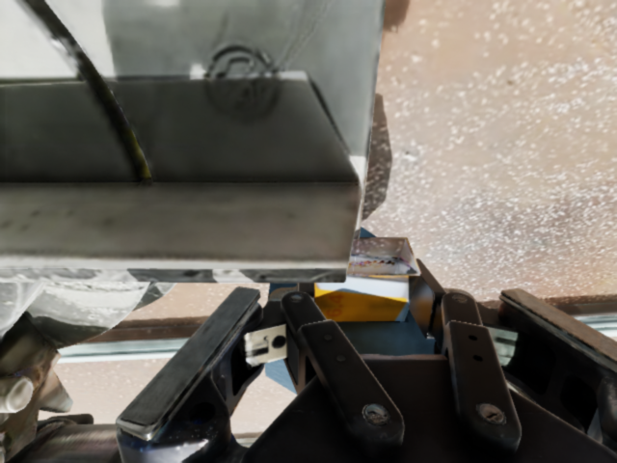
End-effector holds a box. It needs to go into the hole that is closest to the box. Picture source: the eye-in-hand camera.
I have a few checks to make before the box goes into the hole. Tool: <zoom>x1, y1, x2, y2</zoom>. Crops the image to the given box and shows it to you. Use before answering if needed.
<zoom>230, 170, 460, 400</zoom>
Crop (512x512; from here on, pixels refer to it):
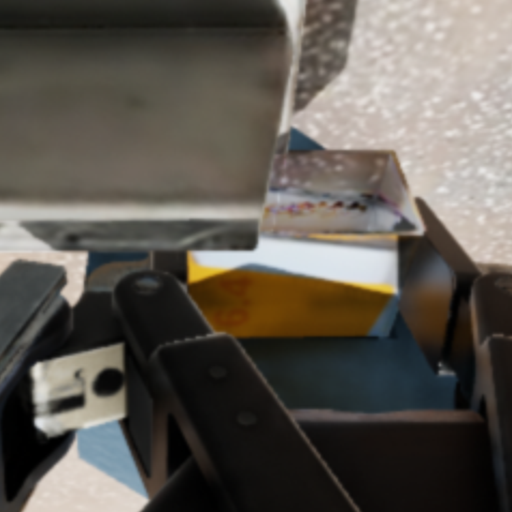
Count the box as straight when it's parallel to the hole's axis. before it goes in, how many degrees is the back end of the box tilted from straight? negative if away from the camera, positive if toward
+3°
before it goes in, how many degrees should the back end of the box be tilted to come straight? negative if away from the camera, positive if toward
-3°
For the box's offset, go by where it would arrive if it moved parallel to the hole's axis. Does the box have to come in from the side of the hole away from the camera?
No
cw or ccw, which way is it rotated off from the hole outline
ccw
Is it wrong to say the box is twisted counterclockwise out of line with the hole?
No
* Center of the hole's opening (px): (273, 285)
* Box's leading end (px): (274, 291)
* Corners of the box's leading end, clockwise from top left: (170, 251), (363, 250), (389, 335), (174, 337)
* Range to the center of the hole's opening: 18.6 cm
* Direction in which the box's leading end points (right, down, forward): [-0.04, 0.76, 0.65]
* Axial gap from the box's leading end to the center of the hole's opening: 1.0 mm
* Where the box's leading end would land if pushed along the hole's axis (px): (274, 294)
